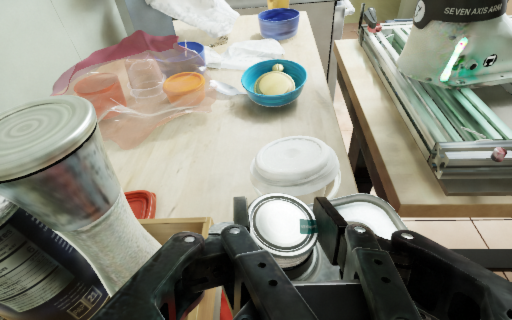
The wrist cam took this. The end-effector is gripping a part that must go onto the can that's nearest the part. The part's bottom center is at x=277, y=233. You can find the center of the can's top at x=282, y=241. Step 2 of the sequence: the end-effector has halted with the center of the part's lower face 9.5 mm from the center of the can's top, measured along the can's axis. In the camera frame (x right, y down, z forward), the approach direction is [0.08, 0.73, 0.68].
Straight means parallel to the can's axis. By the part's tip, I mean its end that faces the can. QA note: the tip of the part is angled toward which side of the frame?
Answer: Left
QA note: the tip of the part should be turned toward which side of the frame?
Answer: Right
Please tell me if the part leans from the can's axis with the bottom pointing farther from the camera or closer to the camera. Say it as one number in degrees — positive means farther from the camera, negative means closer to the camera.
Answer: +1
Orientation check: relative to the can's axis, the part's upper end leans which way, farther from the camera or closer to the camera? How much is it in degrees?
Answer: 1° closer
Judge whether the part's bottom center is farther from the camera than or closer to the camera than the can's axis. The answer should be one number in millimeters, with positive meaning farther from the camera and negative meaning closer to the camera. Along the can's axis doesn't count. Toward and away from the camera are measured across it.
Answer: -0.6
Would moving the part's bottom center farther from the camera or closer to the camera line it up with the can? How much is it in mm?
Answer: 0.6 mm farther
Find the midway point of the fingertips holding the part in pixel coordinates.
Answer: x=278, y=211
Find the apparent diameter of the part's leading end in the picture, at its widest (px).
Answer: 73
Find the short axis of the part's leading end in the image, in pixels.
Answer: 61
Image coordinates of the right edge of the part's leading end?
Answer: x=312, y=237
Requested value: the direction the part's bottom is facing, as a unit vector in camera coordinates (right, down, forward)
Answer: [-0.14, 0.71, 0.69]
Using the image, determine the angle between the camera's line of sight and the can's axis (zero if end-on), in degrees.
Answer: 31
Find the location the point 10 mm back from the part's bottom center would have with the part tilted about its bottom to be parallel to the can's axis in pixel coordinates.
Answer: x=277, y=224
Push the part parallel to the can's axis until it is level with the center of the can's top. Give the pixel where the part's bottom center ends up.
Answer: x=278, y=242
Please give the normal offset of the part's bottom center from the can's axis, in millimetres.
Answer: 3.0
